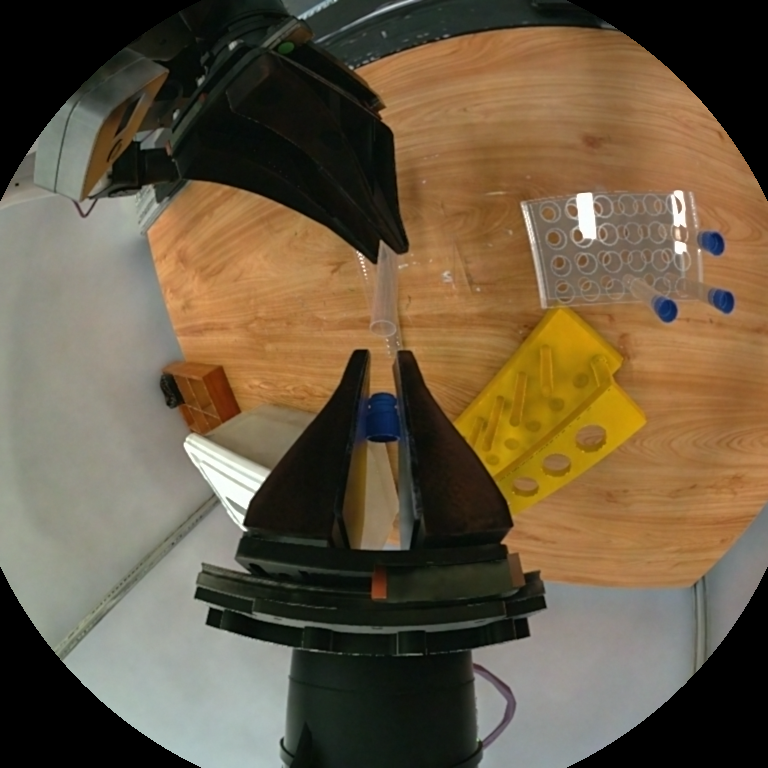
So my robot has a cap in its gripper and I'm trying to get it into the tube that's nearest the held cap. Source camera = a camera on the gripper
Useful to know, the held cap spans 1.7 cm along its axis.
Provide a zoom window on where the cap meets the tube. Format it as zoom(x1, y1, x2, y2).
zoom(290, 290, 480, 480)
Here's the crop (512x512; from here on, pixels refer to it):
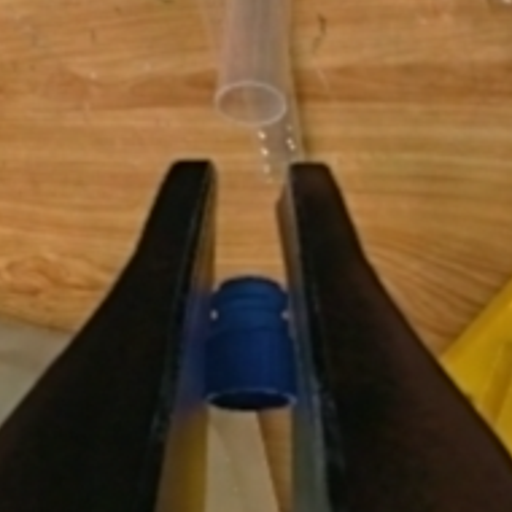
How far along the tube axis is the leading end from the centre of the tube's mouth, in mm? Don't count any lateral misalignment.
35.2 mm
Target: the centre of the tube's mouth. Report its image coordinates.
[250, 105]
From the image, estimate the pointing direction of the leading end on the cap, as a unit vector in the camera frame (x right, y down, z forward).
[-0.01, -0.91, 0.42]
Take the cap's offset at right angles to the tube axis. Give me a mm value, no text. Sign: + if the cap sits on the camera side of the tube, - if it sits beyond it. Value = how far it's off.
4.5
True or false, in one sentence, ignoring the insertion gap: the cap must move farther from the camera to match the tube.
True, it must move farther from the camera.
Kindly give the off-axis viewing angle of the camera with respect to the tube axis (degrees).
54
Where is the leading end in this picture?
[249, 287]
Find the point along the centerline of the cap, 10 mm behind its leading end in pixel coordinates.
[250, 354]
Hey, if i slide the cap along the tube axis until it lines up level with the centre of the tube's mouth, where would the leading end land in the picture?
[263, 90]
